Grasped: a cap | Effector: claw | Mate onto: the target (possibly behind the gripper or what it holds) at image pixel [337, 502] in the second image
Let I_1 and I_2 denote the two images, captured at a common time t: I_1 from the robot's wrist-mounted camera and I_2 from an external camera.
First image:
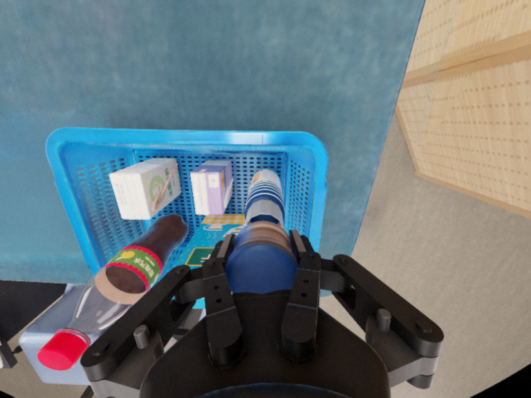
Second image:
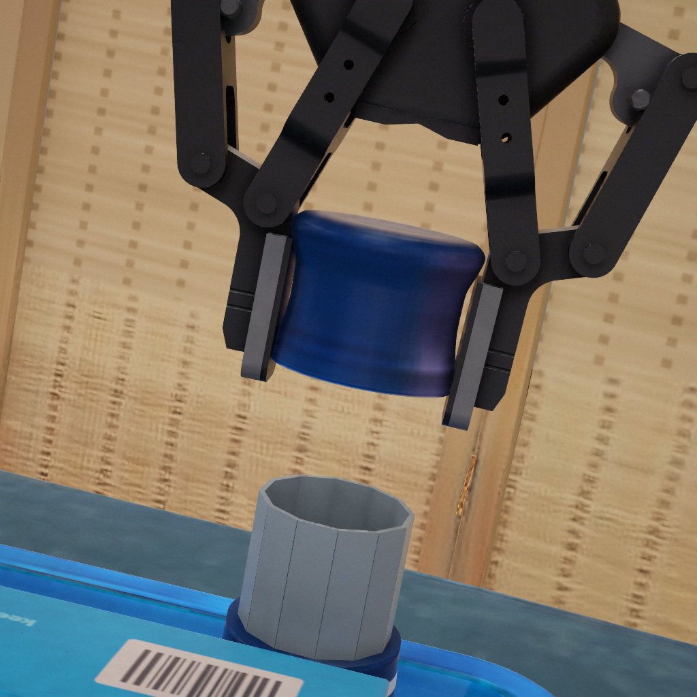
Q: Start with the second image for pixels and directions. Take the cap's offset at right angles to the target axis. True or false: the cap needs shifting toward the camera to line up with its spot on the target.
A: True
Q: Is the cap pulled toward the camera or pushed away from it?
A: pushed
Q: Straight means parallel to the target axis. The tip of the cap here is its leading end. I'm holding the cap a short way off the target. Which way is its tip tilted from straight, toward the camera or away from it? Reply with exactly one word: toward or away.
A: toward
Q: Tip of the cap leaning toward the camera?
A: Yes
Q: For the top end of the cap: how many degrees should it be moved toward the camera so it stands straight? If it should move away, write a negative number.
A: +4.8°
